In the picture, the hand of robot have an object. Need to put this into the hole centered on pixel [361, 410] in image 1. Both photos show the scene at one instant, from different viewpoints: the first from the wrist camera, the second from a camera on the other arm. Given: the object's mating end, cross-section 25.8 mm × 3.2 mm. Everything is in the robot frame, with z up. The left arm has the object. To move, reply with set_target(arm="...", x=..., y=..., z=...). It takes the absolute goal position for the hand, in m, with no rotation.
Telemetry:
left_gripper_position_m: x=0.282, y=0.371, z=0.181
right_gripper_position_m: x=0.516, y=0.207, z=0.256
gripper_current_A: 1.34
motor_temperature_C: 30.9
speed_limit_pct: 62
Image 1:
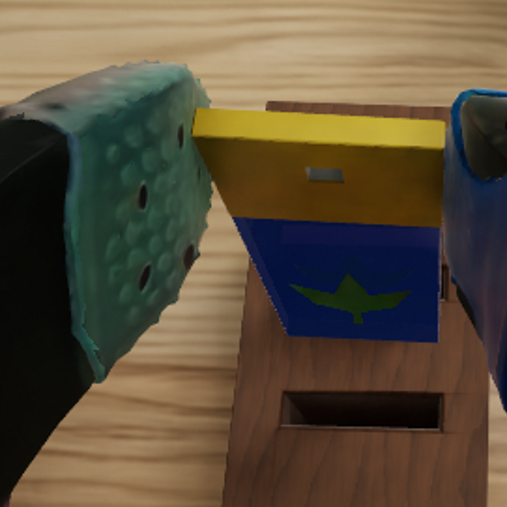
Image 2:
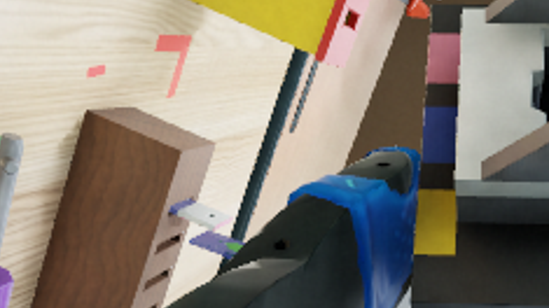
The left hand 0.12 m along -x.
set_target(arm="left", x=0.162, y=0.371, z=0.181)
